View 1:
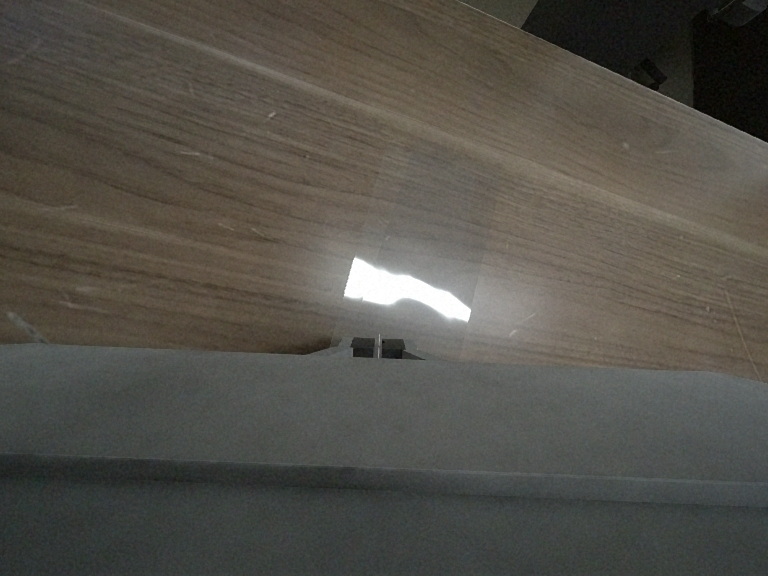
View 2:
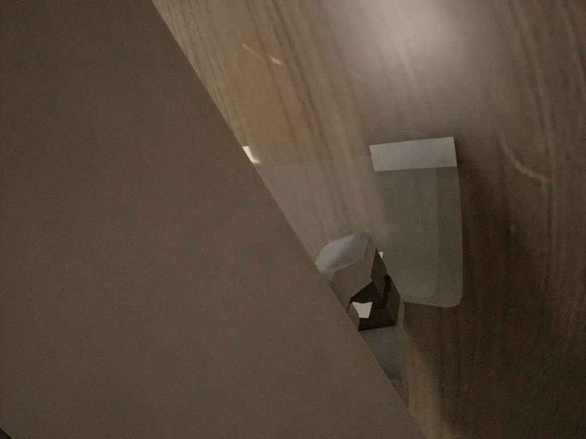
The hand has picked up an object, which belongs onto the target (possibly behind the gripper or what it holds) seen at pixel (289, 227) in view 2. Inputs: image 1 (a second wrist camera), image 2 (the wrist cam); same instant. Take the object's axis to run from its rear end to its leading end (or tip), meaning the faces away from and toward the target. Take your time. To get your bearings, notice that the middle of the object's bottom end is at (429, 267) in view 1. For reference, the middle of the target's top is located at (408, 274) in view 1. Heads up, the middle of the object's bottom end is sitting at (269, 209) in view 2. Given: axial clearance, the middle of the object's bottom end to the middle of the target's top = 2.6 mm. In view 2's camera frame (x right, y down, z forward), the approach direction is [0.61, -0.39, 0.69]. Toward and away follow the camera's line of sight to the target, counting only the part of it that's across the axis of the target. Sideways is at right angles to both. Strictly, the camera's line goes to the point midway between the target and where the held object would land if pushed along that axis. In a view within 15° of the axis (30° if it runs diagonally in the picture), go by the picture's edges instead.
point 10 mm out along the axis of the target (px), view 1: (414, 271)
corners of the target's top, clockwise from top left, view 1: (386, 139), (481, 175), (433, 428), (312, 405)
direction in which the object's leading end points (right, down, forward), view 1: [-0.21, 0.15, 0.96]
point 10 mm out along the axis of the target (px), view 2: (275, 236)
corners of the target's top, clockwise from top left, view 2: (185, 176), (454, 135), (462, 310), (217, 266)
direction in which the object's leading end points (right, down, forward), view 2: [0.63, -0.38, 0.68]
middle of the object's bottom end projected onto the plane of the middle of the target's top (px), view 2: (272, 206)
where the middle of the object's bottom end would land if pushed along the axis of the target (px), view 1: (427, 268)
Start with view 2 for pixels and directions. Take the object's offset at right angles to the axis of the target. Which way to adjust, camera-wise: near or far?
Near.
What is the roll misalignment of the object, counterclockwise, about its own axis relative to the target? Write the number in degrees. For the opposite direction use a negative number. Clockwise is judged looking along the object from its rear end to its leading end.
-4
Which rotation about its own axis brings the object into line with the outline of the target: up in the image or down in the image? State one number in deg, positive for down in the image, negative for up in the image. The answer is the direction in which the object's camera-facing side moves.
-4
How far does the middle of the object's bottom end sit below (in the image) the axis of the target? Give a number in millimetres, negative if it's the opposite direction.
-11.9
